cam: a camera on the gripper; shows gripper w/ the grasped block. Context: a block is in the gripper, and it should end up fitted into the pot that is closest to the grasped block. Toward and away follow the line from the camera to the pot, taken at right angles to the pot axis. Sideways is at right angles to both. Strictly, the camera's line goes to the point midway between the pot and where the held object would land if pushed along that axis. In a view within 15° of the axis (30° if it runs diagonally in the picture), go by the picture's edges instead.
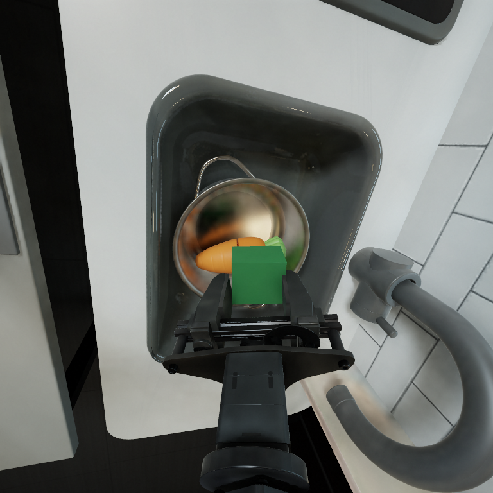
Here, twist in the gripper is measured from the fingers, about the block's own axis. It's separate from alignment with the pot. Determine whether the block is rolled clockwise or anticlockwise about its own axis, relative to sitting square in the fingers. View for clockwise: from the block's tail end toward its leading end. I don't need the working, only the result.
clockwise

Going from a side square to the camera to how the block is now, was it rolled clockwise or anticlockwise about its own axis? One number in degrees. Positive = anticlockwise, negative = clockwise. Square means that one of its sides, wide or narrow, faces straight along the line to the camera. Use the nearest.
-9

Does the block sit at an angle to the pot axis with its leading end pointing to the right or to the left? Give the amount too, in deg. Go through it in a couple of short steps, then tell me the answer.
Leading end at [255, 265]
20 mm back along its center line: [257, 279]
If it were straight, that would be at [262, 278]
The difference has a component of 4.9 px to the left
At about 1.34 px/mm, that's 4.9 / 1.34 = 3.7 mm
Its tail end leans asin(3.7 / 20) = 11° that way, so its leading end points to the right
Final answer: 11° right

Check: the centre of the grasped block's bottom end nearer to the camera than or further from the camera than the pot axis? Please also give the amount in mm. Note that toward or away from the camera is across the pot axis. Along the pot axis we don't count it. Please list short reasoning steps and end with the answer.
Leading end at [255, 265], pot at [245, 250]
Gap along the axis ≈ 16.3 mm
Pushed straight in, it lands at [250, 256]
Its miss has a component of 8.3 px further from the camera
Scale that way ≈ 0.99 px/mm
Offset = 8.3 / 0.99 = 8.4 mm
Final answer: 8.4 mm further

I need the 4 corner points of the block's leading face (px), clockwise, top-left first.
[231, 246], [280, 245], [276, 283], [232, 284]

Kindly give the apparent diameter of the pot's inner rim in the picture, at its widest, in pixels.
134

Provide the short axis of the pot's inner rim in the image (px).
118

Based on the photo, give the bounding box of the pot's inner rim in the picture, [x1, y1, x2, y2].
[176, 182, 307, 304]

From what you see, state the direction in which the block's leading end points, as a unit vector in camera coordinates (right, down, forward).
[-0.05, -0.45, 0.89]

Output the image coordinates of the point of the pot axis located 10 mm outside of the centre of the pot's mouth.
[248, 255]

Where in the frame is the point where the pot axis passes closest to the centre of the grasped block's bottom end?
[250, 258]
